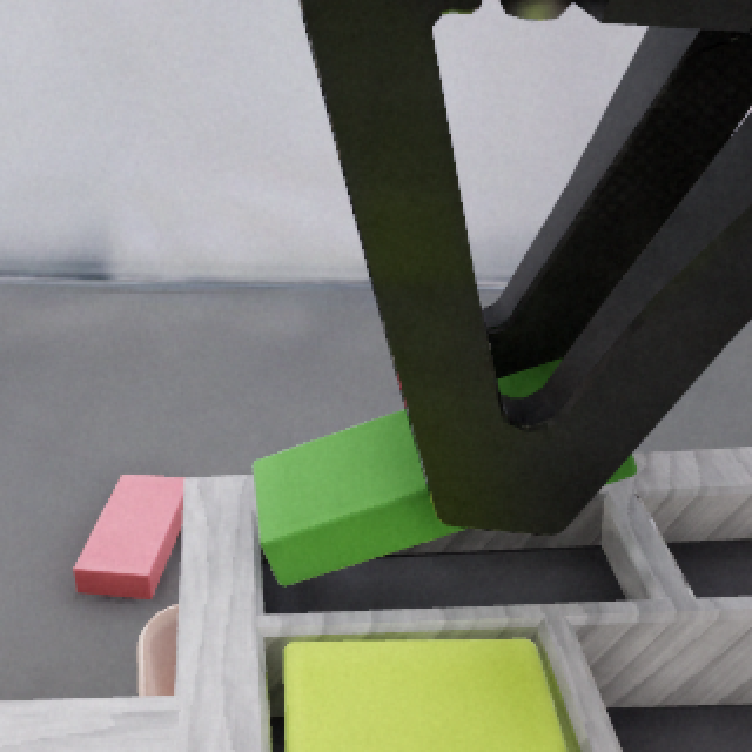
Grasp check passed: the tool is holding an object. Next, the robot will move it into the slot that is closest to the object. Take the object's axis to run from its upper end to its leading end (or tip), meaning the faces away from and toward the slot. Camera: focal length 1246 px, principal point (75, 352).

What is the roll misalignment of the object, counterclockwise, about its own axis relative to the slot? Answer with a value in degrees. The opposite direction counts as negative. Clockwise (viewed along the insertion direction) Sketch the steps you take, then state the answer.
Across its leading end, its midline runs from (275, 545) to (615, 434)
Matched to the slot, that would run from (275, 542) to (617, 437)
So it's rolled about 2° counterclockwise
=> 2

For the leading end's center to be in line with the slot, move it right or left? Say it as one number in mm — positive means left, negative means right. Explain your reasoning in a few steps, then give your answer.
Leading end at (439, 491), slot at (439, 551)
Gap along the axis ≈ 8.7 mm
Pushed straight in, it lands at (439, 549)
Its miss has a component of 0.4 px right
Scale that way ≈ 8.21 px/mm
Offset = 0.4 / 8.21 = 0.0 mm
=> 0.0

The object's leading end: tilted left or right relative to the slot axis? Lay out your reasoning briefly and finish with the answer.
Leading end at (439, 491)
10 mm back along its center line: (413, 427)
If it were straight, that would be at (439, 421)
The difference has a component of 25.5 px left
At about 8.6 px/mm, that's 25.5 / 8.6 = 3.0 mm
Its upper end leans asin(3.0 / 10) = 17° that way, so its leading end points right
=> Right

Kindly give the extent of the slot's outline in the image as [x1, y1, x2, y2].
[255, 494, 657, 611]

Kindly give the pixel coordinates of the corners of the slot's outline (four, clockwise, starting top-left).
(255, 511), (605, 494), (657, 597), (258, 611)

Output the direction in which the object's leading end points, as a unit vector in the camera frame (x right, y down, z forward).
[0.42, 0.82, 0.38]

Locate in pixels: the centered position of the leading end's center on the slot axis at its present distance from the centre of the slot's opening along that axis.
(439, 493)
